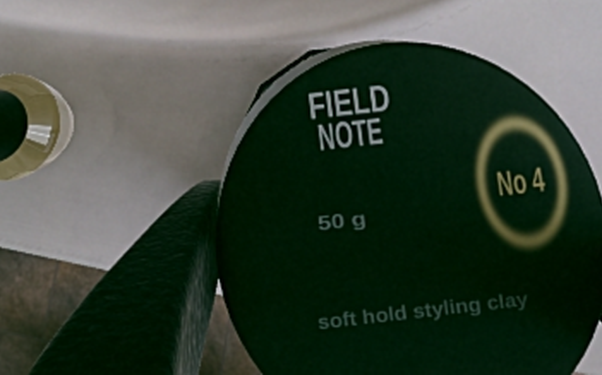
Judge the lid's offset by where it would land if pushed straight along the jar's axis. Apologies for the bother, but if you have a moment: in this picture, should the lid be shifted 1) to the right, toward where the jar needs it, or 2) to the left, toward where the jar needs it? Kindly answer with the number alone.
2
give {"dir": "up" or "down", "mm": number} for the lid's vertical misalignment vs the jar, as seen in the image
{"dir": "down", "mm": 6.3}
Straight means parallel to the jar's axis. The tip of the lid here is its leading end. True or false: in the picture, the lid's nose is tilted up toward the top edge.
True
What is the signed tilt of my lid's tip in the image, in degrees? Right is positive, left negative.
-7°
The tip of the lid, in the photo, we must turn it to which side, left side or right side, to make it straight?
right
